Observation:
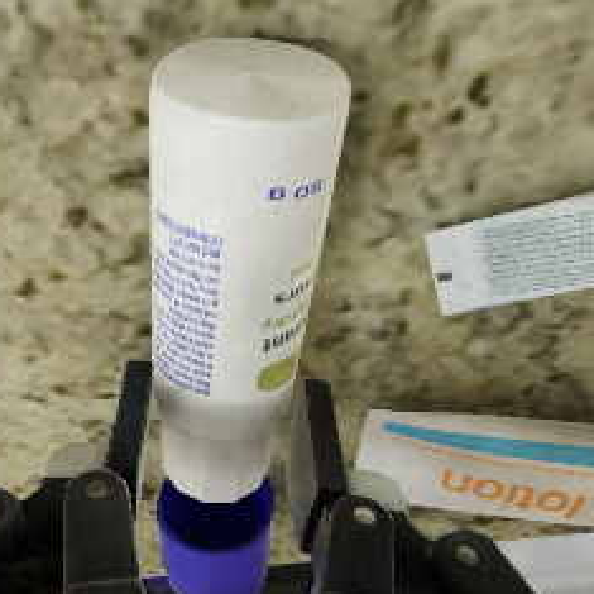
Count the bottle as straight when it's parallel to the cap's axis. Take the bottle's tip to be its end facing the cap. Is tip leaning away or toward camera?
away
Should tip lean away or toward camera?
toward
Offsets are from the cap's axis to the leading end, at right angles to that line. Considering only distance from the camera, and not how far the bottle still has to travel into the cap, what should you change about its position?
Move it closer to the camera
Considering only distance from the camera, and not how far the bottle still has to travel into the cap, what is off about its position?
It is too far from the camera
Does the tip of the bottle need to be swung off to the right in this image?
Yes.
